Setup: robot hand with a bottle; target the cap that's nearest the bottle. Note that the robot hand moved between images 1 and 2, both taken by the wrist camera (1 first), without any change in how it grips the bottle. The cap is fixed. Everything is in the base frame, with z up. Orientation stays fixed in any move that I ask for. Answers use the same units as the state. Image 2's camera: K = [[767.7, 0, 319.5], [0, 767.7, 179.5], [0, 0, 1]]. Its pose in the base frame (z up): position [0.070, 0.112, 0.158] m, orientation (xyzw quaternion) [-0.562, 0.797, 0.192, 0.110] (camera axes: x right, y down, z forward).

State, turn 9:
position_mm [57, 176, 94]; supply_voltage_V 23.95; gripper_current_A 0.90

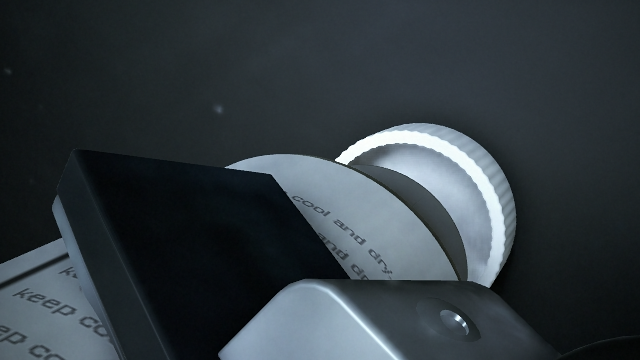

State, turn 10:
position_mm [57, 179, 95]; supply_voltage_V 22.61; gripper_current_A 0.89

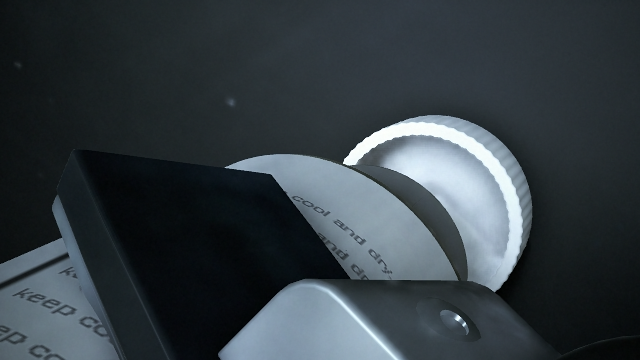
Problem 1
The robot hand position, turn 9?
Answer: [57, 176, 94]

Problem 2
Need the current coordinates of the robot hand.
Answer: [57, 179, 95]
